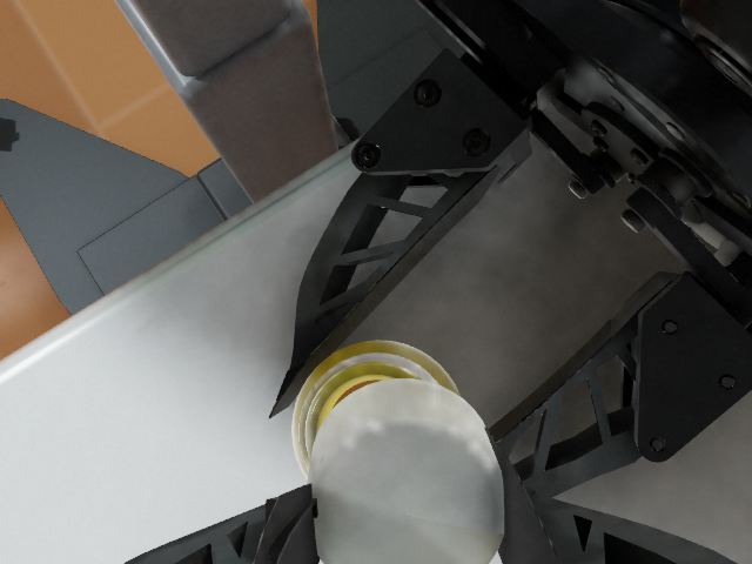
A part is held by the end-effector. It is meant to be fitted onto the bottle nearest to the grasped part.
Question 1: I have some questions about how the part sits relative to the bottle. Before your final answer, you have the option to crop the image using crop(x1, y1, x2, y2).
crop(290, 254, 600, 564)
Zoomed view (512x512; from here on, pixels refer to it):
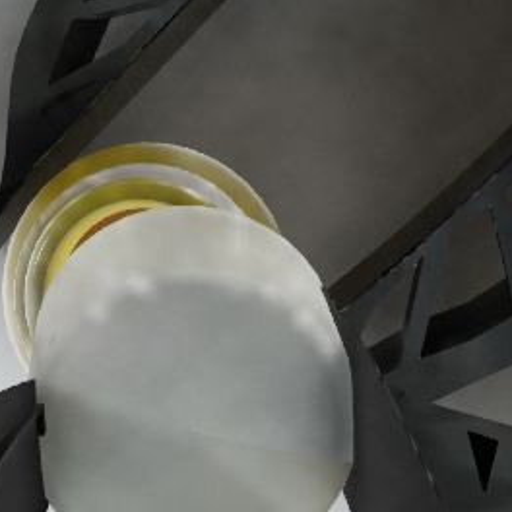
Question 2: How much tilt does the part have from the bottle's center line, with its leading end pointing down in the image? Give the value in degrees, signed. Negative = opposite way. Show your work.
Leading end at (185, 346)
10 mm back along its center line: (189, 395)
If it were straight, that would be at (186, 355)
The difference has a component of 41.0 px down in the image
At about 10.79 px/mm, that's 41.0 / 10.79 = 3.8 mm
Its rear end leans asin(3.8 / 10) = 22° that way, so its leading end points up in the image
Answer: -22
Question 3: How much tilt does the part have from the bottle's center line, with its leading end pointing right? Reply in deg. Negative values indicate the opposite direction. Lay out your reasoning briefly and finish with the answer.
Leading end at (185, 346)
10 mm back along its center line: (189, 395)
If it were straight, that would be at (186, 355)
The difference has a component of 3.4 px right
At about 10.45 px/mm, that's 3.4 / 10.45 = 0.3 mm
Its rear end leans asin(0.3 / 10) = 2° that way, so its leading end points left
Answer: -2
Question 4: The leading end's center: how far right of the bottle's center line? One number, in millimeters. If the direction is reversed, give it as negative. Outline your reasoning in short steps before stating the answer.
Leading end at (185, 346), bottle at (144, 302)
Gap along the axis ≈ 9.2 mm
Pushed straight on, it lands at (184, 340)
Its miss has a component of 39.9 px right
Scale that way ≈ 8.91 px/mm
Offset = 39.9 / 8.91 = 4.5 mm
Answer: 4.5
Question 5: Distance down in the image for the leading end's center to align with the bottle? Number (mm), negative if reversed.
-4.2
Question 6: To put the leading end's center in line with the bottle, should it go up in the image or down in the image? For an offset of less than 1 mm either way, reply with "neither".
Up
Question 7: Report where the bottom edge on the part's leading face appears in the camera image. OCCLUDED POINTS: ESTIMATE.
(183, 481)
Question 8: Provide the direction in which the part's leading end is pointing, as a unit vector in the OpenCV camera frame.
[-0.01, -0.21, 0.98]
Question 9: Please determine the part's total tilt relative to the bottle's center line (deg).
22 degrees
